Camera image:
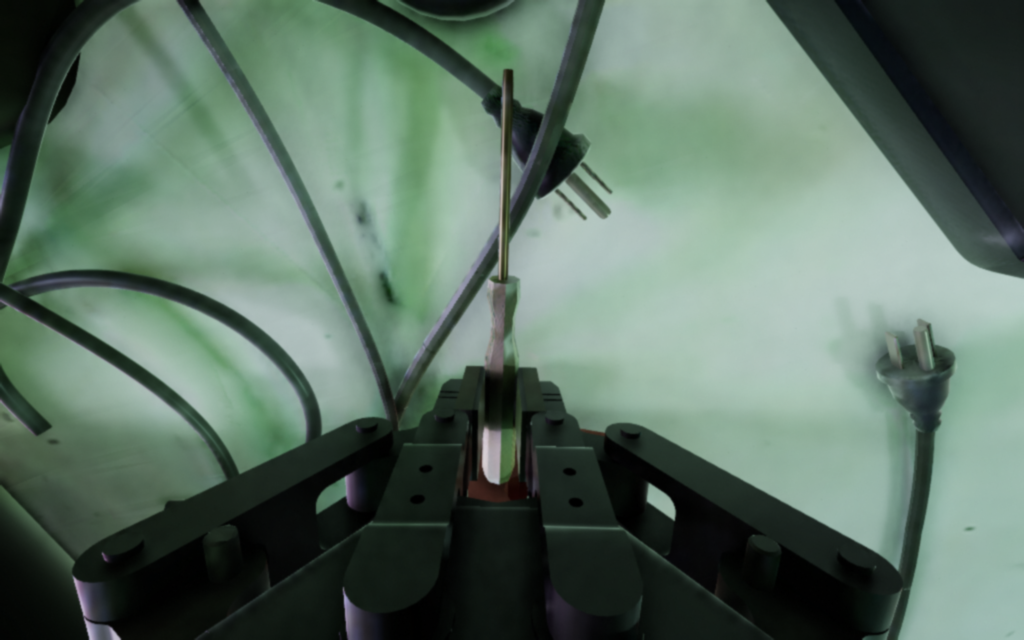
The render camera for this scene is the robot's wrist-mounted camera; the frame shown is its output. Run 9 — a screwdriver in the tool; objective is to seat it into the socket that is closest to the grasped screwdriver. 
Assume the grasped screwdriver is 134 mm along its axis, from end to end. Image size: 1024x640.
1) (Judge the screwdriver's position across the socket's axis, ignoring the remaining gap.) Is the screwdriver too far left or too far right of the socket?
left
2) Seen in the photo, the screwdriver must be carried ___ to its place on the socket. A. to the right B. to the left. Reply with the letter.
A
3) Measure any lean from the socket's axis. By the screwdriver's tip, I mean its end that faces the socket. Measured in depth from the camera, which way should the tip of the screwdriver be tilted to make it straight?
Away from the camera
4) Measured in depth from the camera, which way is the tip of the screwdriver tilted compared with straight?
Toward the camera
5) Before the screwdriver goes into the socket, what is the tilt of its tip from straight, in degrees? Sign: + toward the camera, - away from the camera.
+2°
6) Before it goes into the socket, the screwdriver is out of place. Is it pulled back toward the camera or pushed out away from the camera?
Pushed out
